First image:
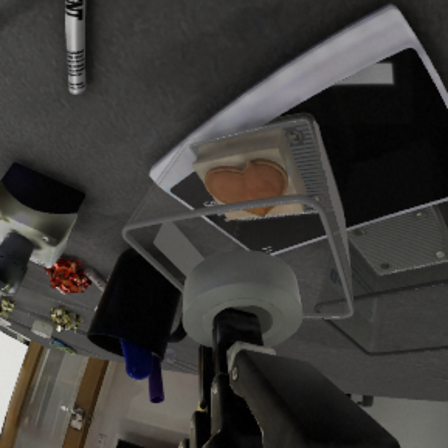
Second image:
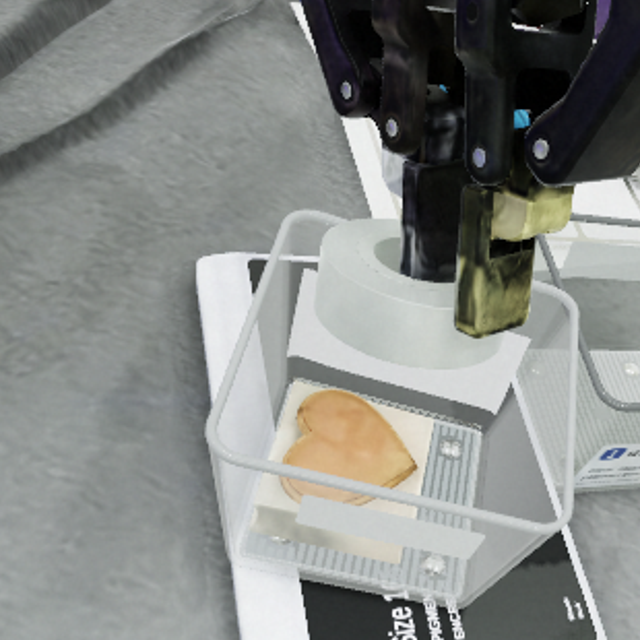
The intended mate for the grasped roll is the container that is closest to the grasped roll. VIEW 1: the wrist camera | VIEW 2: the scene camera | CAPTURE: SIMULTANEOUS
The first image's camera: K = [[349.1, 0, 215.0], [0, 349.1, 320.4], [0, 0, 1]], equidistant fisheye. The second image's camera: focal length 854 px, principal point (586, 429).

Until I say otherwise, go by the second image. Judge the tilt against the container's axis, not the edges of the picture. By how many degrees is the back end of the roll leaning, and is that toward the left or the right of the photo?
7°, toward the left.
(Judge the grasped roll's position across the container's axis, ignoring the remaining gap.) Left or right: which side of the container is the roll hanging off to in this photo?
left
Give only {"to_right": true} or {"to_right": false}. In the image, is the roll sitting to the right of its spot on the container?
{"to_right": false}
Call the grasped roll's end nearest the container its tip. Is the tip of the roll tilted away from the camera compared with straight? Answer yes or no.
no
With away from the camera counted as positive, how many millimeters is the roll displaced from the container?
1.9 mm
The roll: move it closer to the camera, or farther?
Closer
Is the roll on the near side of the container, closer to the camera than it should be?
No
